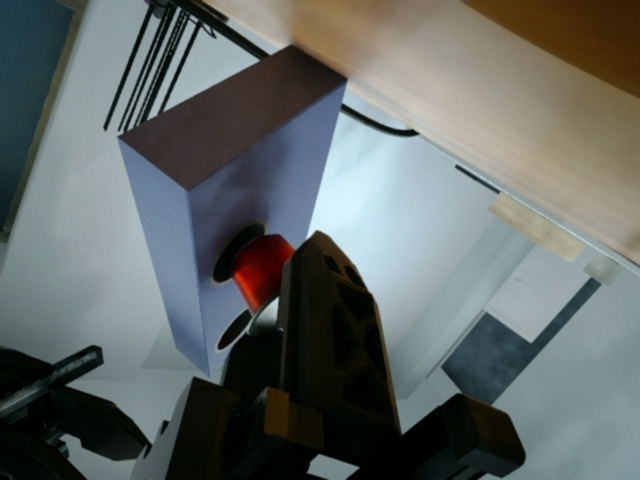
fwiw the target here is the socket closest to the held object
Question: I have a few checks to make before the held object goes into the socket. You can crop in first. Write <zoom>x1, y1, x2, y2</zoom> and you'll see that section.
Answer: <zoom>180, 140, 320, 280</zoom>
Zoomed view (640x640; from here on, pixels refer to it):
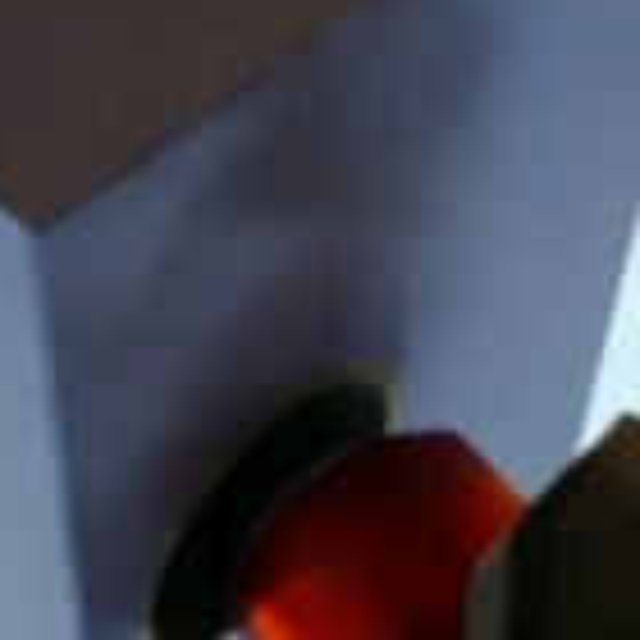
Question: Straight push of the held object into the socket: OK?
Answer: Not yet. Tilt the held object's tail end 13.3° up in the image and 4.9° farther from the camera, pivoting on its leading end. Move the held object 3.9 mm down in the image. Then slide it straight in.
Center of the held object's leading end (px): (322, 493)
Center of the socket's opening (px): (274, 516)
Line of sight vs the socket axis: 69.0°
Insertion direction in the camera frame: [-0.78, -0.58, 0.23]
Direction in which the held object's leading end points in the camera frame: [-0.61, -0.72, 0.34]
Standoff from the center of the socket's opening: 1.8 mm
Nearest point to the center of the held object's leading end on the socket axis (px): (290, 529)
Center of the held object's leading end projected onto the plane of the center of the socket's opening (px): (306, 480)
